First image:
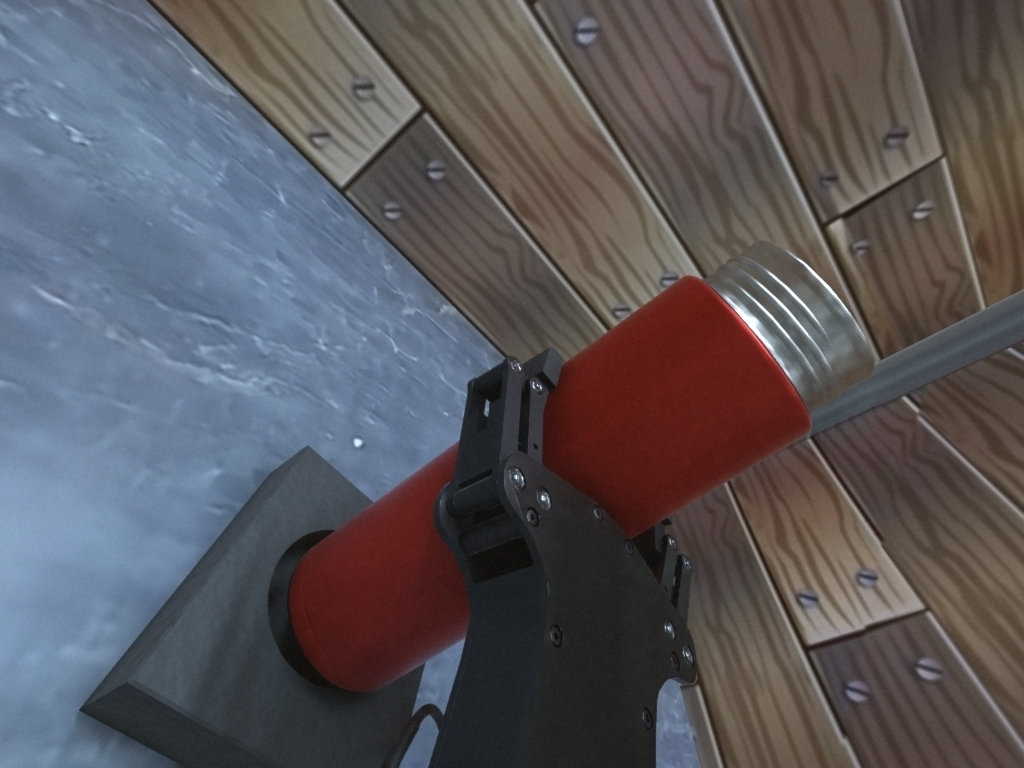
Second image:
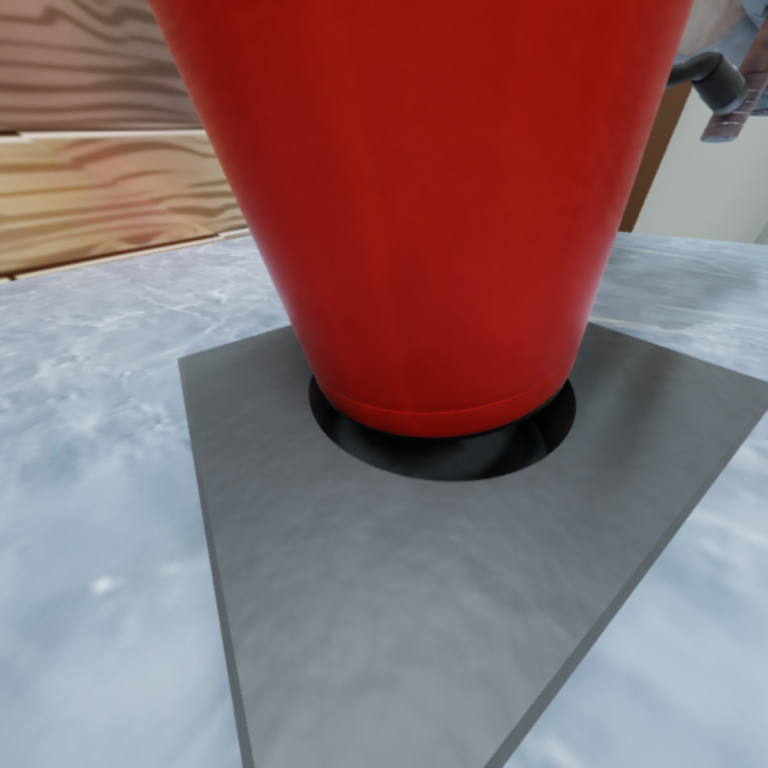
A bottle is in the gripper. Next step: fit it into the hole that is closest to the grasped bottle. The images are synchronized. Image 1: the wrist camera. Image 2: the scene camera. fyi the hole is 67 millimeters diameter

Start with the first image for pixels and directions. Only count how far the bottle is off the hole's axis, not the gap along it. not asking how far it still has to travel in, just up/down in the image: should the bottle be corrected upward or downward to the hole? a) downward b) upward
b
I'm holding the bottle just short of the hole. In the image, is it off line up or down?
down
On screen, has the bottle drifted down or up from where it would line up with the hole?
Down
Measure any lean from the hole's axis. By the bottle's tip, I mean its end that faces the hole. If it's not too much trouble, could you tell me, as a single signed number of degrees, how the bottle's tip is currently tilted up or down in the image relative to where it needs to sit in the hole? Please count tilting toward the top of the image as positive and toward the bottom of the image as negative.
-5°
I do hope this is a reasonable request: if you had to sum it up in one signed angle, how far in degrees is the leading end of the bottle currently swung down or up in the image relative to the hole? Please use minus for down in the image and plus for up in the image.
-5°
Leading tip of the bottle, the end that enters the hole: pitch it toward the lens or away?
Away
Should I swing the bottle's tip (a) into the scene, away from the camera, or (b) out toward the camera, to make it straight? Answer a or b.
a
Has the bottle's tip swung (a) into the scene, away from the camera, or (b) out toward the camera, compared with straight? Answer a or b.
b
